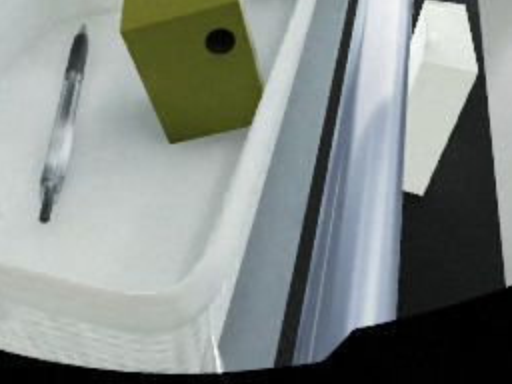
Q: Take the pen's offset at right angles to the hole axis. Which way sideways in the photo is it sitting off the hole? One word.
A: left
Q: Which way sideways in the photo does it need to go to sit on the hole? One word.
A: right
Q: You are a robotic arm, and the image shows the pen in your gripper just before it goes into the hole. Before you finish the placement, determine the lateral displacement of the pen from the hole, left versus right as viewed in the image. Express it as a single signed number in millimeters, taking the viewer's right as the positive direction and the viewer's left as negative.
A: -9.4 mm
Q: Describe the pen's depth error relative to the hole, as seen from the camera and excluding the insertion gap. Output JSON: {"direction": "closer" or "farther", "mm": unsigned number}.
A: {"direction": "farther", "mm": 6.1}
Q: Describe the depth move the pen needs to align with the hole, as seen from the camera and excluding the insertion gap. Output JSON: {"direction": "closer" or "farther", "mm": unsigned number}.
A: {"direction": "closer", "mm": 6.1}
